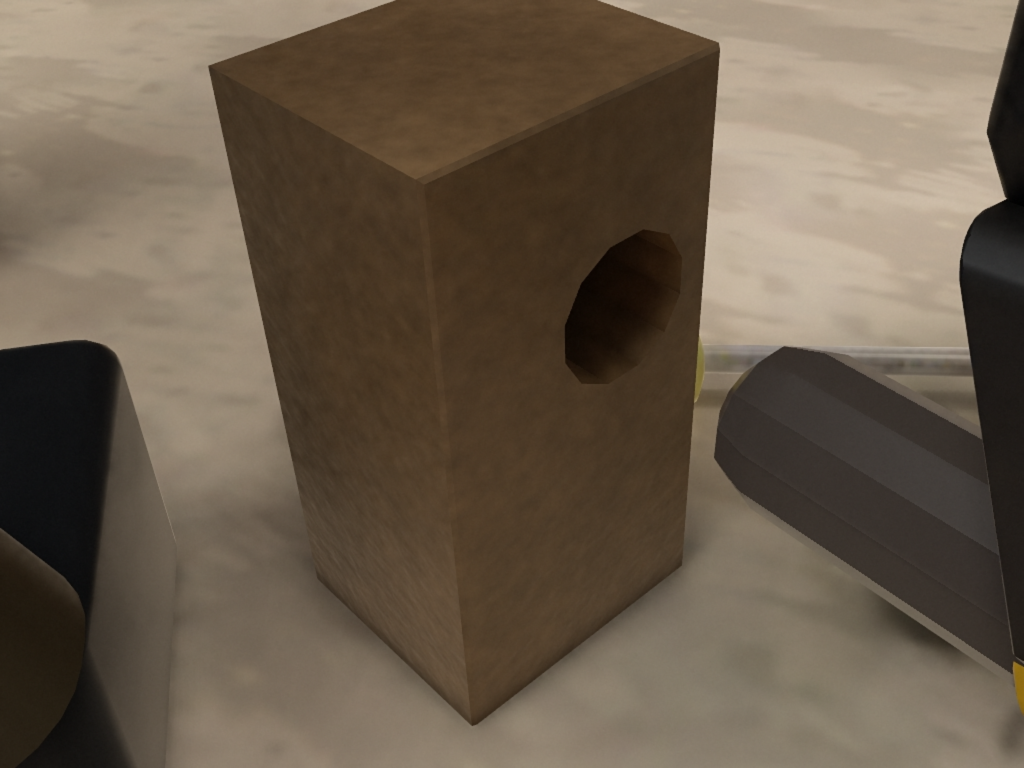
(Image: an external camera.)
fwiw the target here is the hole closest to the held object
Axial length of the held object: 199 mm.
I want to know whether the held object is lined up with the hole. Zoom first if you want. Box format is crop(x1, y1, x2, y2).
crop(420, 20, 1000, 600)
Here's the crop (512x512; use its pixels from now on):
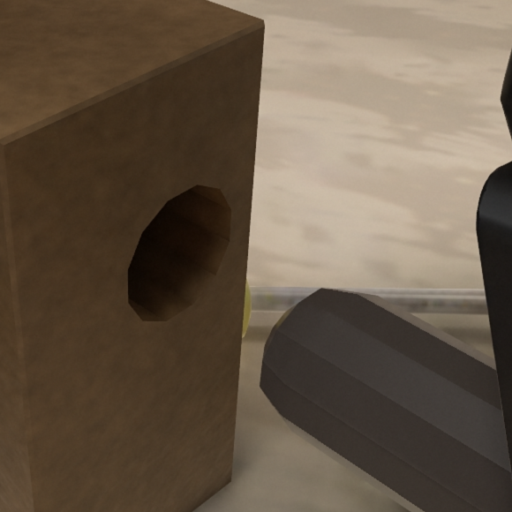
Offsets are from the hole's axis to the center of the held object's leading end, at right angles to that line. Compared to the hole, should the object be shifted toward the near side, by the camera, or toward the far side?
Toward the near side, 2 mm.
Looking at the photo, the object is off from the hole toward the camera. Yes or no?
No
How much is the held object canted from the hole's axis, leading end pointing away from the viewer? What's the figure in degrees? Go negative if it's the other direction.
-1
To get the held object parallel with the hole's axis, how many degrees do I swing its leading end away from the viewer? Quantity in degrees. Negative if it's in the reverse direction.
+1
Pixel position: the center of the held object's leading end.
(286, 336)
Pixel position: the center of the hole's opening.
(181, 255)
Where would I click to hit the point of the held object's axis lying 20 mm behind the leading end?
(396, 400)
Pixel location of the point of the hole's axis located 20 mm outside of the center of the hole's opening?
(274, 307)
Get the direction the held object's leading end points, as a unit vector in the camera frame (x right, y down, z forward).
[-0.67, -0.45, 0.59]
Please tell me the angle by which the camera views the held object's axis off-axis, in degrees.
64
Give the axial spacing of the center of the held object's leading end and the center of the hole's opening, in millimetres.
24
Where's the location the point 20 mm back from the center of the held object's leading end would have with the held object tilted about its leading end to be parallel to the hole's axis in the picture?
(396, 399)
